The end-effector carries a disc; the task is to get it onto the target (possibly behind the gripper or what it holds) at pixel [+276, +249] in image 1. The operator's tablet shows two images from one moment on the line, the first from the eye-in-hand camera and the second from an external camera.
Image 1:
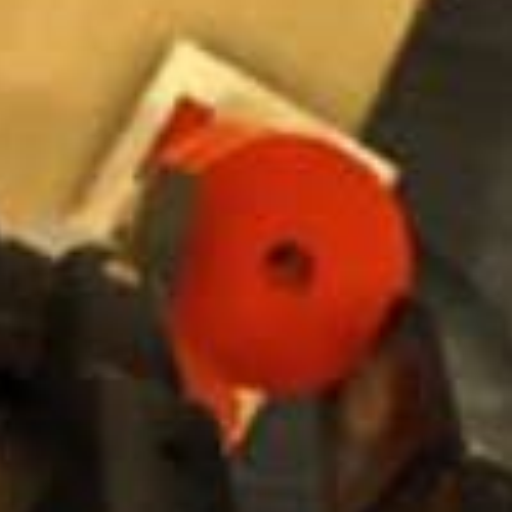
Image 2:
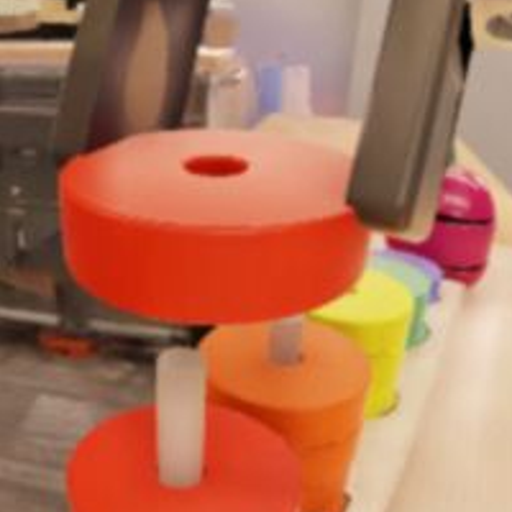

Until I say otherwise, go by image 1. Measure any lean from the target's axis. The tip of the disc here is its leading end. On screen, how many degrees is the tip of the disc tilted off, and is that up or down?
4°, down

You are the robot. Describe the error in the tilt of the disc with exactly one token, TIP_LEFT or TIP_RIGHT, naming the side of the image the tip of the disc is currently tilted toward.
TIP_LEFT

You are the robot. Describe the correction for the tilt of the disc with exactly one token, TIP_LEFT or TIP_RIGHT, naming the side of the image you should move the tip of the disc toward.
TIP_RIGHT

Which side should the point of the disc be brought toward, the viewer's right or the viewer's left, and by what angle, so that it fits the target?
The viewer's right, 2°

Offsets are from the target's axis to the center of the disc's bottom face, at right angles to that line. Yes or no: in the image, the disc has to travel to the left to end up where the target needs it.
No

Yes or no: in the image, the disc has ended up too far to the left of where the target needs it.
Yes

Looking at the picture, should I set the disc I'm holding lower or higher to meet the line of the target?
lower

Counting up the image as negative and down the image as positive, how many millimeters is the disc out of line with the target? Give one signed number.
-1.5 mm

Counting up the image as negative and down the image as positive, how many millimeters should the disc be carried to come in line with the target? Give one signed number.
+1.5 mm
